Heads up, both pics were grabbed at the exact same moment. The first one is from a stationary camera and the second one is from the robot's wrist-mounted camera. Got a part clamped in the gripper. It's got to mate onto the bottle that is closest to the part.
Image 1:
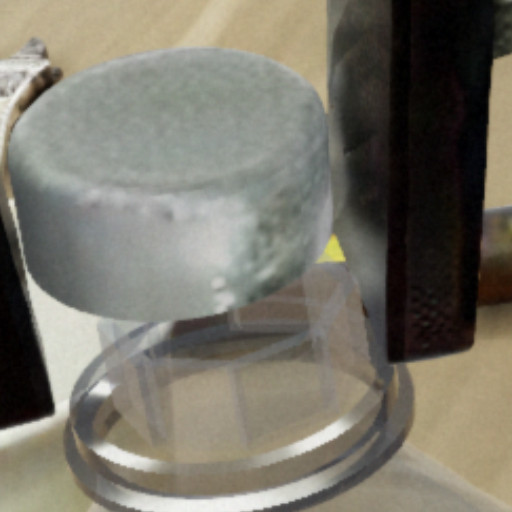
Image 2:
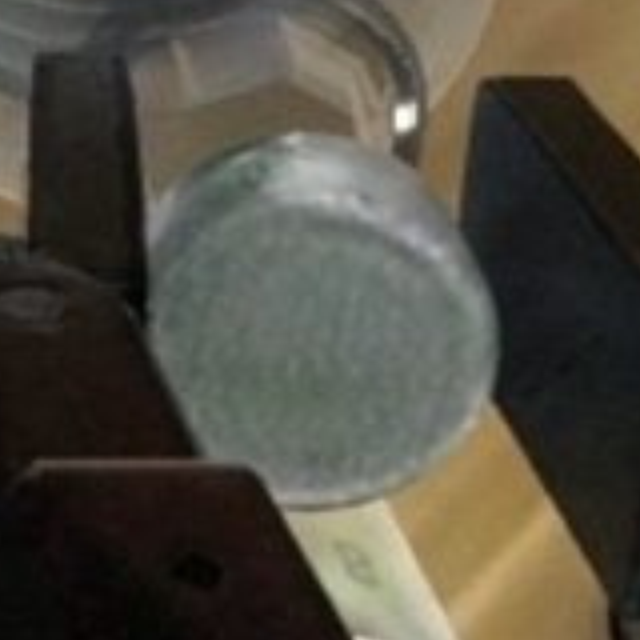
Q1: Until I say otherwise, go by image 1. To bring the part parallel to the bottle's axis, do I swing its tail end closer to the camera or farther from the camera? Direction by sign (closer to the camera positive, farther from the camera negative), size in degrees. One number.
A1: -4
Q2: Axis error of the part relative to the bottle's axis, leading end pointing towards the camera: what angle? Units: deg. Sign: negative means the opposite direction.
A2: -4
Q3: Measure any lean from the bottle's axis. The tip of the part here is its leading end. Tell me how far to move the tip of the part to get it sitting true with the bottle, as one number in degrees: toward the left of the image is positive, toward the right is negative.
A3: -2°
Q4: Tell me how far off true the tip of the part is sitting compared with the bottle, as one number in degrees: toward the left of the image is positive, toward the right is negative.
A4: 2°
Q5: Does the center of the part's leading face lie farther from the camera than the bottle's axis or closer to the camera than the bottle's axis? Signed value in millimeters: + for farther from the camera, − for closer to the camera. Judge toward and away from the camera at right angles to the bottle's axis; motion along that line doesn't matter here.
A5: 5.9
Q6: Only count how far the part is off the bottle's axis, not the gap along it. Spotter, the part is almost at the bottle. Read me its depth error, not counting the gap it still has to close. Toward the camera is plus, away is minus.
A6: -5.9 mm
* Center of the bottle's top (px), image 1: [225, 302]
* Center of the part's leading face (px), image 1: [177, 233]
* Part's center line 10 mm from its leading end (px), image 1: [161, 127]
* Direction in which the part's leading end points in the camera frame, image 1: [0.17, 0.78, 0.60]
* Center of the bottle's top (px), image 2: [264, 188]
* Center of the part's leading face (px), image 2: [296, 287]
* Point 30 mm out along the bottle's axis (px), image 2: [354, 460]
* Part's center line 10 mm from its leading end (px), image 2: [320, 366]
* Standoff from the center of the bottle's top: 4.0 mm
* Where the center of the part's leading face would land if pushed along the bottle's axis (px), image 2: [285, 255]
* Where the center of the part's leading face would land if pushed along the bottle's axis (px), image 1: [185, 274]
